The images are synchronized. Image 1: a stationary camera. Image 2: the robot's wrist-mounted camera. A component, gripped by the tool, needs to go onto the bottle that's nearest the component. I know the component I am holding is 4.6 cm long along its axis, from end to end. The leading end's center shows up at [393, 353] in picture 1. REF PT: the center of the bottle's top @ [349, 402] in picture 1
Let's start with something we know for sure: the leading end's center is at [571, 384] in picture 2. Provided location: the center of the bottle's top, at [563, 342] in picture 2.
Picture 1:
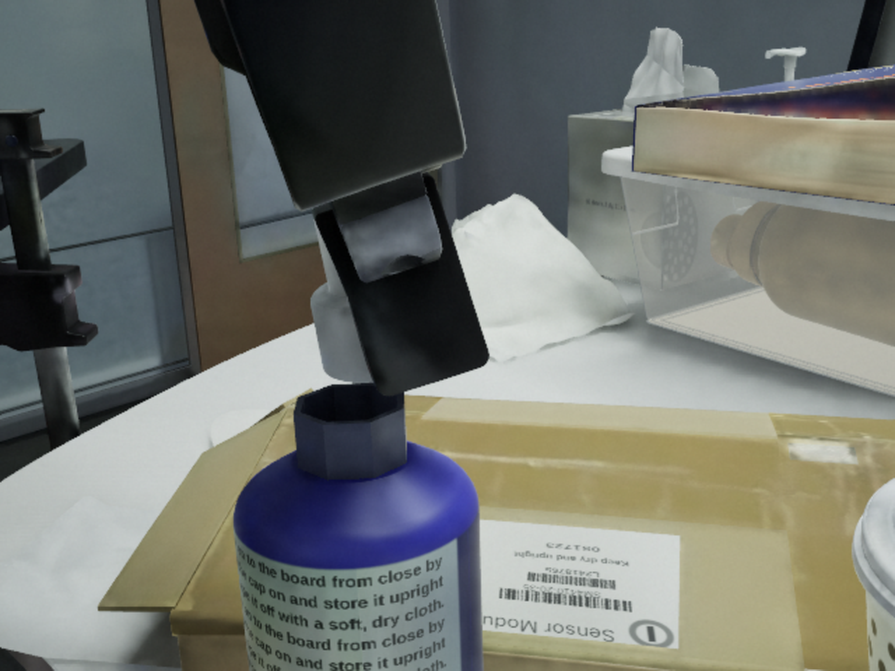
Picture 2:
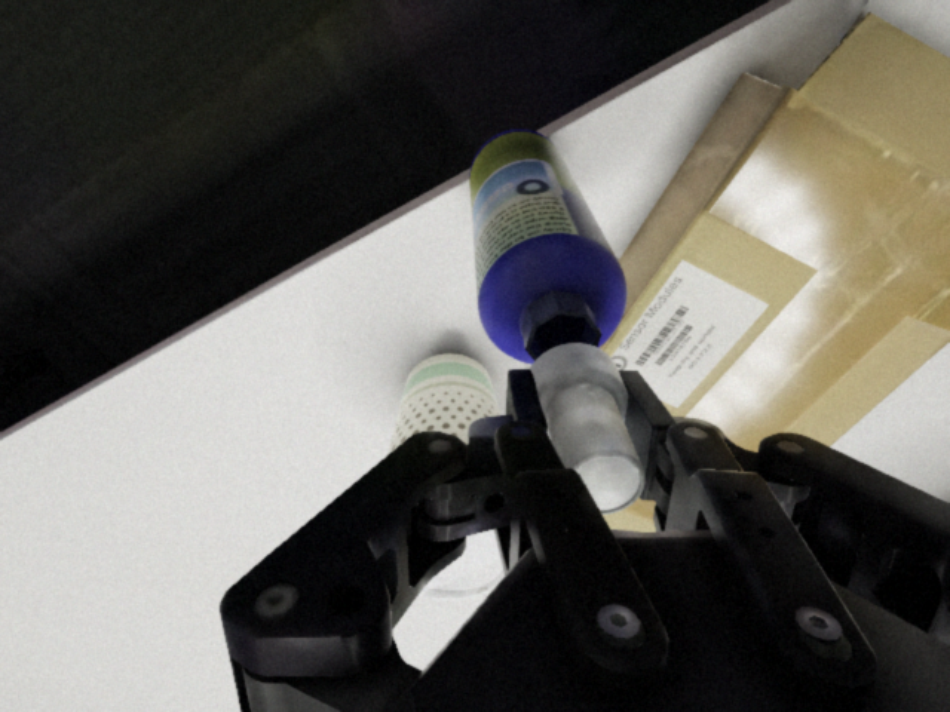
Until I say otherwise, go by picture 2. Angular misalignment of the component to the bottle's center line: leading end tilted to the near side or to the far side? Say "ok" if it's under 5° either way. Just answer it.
far side
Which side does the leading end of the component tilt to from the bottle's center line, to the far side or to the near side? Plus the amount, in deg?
far side, 8°
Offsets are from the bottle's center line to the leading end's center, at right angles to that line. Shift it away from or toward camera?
Toward
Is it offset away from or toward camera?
Away
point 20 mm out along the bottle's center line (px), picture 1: [342, 307]
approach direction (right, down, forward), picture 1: [0.04, 0.95, 0.31]
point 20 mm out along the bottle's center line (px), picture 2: [575, 383]
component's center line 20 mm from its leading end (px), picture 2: [584, 422]
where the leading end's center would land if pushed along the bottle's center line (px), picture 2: [566, 367]
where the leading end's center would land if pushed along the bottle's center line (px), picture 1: [395, 393]
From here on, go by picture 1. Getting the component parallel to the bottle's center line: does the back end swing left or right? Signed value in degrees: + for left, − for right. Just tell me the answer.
-8
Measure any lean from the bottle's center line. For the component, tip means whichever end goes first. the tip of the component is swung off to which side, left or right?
right
